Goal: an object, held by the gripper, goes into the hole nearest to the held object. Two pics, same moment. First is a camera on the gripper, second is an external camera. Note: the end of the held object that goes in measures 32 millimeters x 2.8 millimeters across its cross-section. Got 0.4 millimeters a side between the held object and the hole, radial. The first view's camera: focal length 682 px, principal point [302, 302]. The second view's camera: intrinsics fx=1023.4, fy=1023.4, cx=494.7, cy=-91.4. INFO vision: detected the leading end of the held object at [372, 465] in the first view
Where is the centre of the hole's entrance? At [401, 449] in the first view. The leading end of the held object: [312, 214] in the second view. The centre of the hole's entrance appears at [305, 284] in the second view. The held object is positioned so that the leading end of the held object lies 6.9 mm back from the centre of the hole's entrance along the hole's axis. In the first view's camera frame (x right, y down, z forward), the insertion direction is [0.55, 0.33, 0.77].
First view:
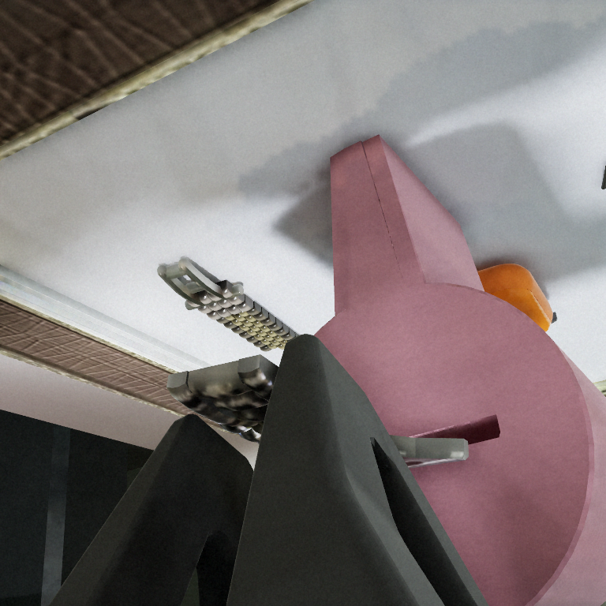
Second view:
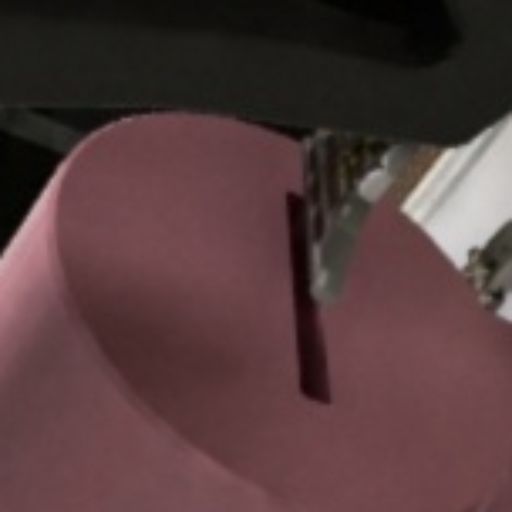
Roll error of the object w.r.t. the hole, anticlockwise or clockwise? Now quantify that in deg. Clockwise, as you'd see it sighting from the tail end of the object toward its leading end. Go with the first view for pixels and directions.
clockwise, 6°
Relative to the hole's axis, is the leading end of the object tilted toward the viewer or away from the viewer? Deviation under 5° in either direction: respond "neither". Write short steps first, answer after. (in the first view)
If it were straight, the object would be seen about 29° from end-on
It's seen about 37° from end-on
Its tail end leans 37 - 29 = 8° away from the viewer, so its leading end points toward the viewer
=> toward
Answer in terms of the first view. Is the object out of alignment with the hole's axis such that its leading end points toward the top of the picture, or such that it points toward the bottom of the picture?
down
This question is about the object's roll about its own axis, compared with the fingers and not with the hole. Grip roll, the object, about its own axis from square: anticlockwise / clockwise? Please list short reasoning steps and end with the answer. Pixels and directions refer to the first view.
Across its leading end, its midline runs from [372, 474] to [373, 456]
Square in the fingers, that would run from [375, 474] to [370, 457]
So it's rolled about 19° clockwise
=> clockwise
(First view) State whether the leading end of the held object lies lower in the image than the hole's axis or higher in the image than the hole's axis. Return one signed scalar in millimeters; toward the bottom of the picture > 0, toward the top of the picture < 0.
3.9
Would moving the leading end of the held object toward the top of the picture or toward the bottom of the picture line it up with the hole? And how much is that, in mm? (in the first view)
up, 3.9 mm
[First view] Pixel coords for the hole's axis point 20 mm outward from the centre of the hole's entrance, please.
[339, 425]
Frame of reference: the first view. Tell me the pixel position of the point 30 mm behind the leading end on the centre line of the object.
[239, 402]
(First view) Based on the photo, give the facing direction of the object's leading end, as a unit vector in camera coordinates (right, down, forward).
[0.62, 0.42, 0.66]
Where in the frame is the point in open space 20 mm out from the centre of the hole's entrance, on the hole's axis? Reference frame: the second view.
[404, 146]
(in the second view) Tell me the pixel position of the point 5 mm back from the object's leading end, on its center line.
[341, 180]
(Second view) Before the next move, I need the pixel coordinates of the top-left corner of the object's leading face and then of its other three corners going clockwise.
[299, 142], [316, 154], [330, 308], [307, 294]
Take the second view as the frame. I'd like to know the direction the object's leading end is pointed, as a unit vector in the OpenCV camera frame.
[-0.64, 0.76, 0.05]
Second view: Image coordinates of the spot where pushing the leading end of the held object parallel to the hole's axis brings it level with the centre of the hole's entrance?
[279, 261]
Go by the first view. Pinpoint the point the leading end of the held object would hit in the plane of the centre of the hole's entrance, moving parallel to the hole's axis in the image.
[393, 472]
